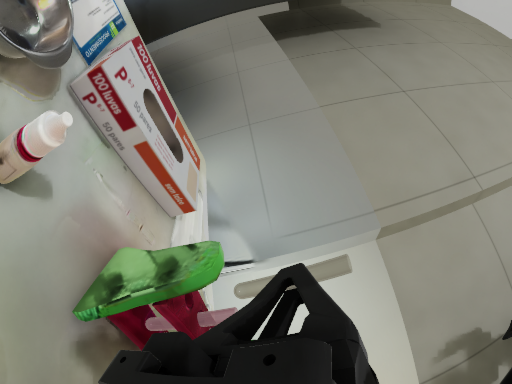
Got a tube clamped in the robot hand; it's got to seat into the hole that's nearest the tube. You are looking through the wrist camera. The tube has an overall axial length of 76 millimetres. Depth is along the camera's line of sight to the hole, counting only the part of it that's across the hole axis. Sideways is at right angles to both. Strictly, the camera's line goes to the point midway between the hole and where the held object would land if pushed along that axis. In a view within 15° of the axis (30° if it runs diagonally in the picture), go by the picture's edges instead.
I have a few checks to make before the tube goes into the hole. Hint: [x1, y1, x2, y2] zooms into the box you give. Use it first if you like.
[160, 220, 290, 350]
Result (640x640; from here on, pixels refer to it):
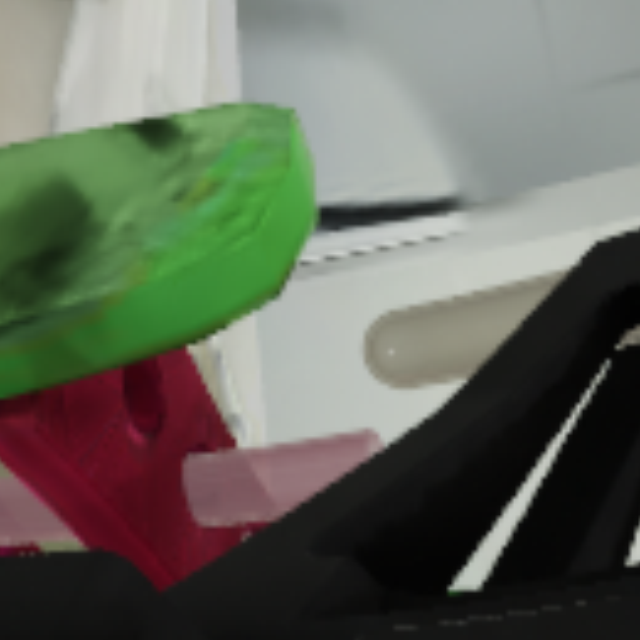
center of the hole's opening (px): (144, 389)
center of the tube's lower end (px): (370, 356)
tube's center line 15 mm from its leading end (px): (465, 336)
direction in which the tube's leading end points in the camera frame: [-0.85, 0.36, 0.39]
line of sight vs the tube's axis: 56 degrees
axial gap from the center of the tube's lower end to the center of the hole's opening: 31.3 mm
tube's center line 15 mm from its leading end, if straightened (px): (478, 335)
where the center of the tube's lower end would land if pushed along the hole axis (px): (159, 388)
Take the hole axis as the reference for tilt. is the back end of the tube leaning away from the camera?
no
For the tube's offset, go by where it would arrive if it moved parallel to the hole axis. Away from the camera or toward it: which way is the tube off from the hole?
away
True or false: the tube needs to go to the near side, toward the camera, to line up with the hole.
True
